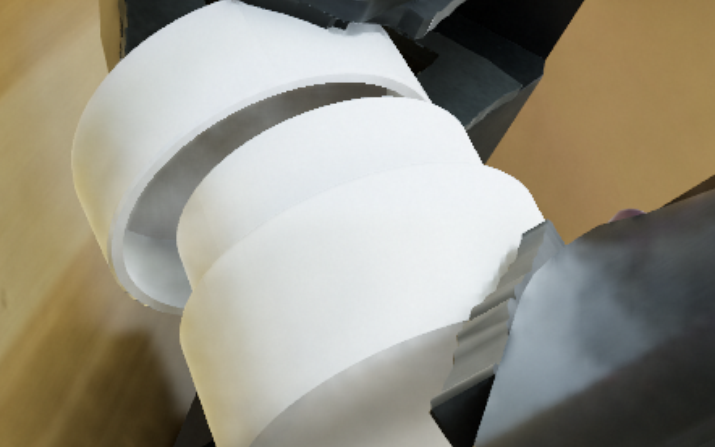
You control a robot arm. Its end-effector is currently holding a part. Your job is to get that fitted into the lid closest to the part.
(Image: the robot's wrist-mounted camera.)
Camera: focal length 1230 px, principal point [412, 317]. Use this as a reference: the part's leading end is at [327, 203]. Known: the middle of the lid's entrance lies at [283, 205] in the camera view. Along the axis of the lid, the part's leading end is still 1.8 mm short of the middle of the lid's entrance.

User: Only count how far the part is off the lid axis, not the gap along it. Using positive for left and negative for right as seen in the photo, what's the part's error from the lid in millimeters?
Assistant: -3.7 mm

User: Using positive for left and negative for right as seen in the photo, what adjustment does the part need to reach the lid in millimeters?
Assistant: +3.7 mm

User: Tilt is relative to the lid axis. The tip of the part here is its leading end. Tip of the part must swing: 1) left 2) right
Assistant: 1

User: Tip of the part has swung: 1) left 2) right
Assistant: 2

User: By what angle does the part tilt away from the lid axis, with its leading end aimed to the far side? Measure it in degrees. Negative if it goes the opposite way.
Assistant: -1

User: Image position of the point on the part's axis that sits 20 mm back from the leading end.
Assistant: [406, 385]

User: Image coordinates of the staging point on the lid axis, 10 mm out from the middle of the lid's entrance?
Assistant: [327, 287]

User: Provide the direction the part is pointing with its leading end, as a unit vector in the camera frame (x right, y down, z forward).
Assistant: [-0.37, -0.82, 0.43]

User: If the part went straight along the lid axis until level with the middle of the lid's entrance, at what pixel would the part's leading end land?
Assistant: [319, 189]
